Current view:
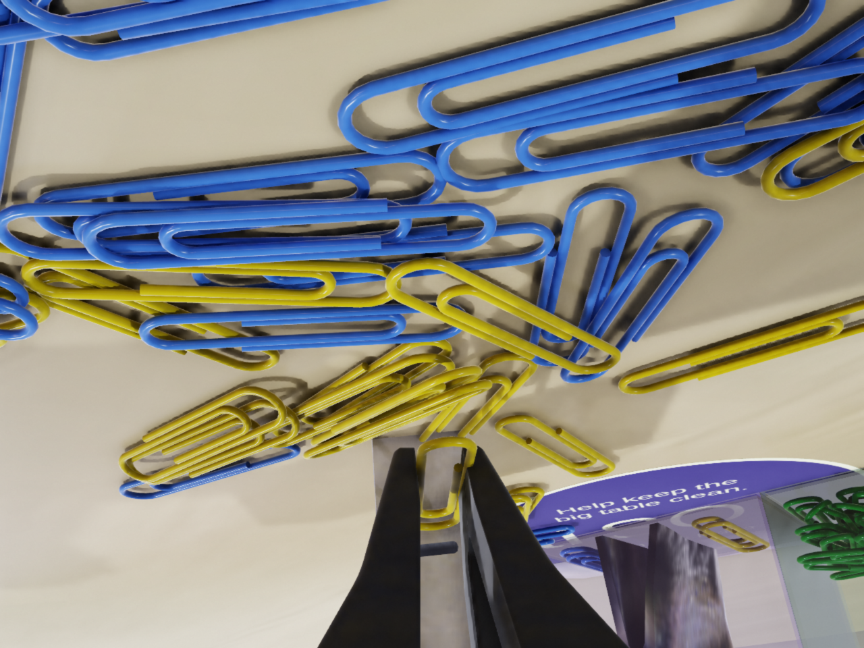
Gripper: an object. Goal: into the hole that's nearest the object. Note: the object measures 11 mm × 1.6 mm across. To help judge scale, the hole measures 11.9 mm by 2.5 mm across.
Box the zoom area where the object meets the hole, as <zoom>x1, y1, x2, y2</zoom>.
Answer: <zoom>350, 470, 490, 610</zoom>
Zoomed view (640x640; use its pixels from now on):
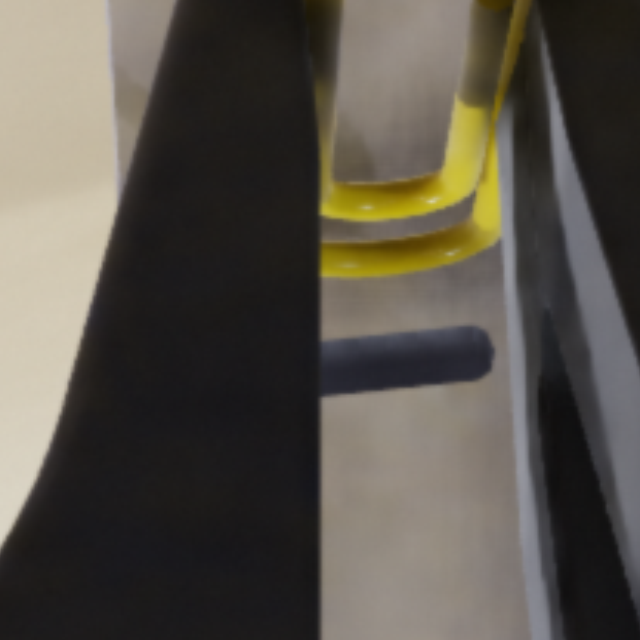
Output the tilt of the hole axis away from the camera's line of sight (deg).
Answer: 13
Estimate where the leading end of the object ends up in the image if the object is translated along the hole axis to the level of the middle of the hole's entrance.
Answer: [378, 269]
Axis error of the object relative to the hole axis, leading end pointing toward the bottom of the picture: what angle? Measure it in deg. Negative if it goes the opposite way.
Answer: 0
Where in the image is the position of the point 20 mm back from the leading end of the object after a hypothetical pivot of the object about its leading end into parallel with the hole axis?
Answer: [350, 134]
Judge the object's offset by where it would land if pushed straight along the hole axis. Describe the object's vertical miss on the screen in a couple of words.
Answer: Too far up
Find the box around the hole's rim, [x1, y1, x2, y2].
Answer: [227, 326, 494, 402]
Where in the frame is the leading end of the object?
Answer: [376, 262]
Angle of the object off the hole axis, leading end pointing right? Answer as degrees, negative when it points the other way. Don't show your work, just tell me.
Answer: -5
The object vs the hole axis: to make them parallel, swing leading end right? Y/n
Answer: yes
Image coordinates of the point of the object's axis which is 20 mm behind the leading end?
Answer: [392, 133]
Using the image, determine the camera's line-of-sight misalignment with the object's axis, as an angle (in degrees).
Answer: 15
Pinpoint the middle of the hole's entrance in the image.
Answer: [361, 364]
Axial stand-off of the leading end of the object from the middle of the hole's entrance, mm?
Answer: Can't tell exactly from nearly end-on: roughly 0 to 5 mm. A look from the side would help.
